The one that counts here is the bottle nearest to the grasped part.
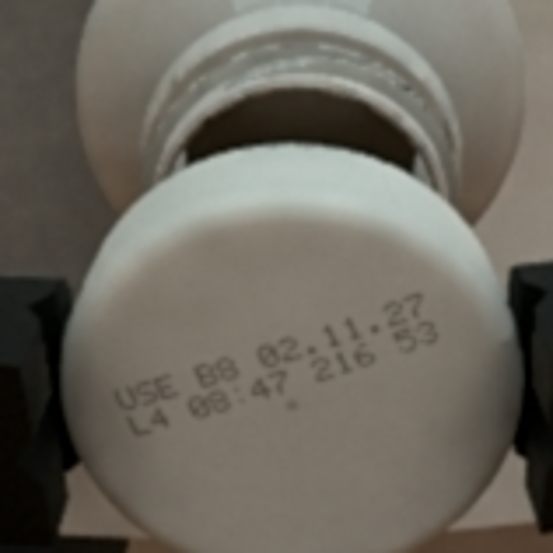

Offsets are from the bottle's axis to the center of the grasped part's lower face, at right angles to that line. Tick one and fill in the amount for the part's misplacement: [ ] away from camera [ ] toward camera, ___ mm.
Away from camera, 2 mm
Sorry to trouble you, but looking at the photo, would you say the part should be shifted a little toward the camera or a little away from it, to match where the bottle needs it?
toward
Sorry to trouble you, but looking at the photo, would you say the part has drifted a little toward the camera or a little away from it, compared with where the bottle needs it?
away
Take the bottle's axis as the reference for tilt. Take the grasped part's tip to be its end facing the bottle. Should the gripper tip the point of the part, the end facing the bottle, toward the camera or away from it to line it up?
Toward the camera
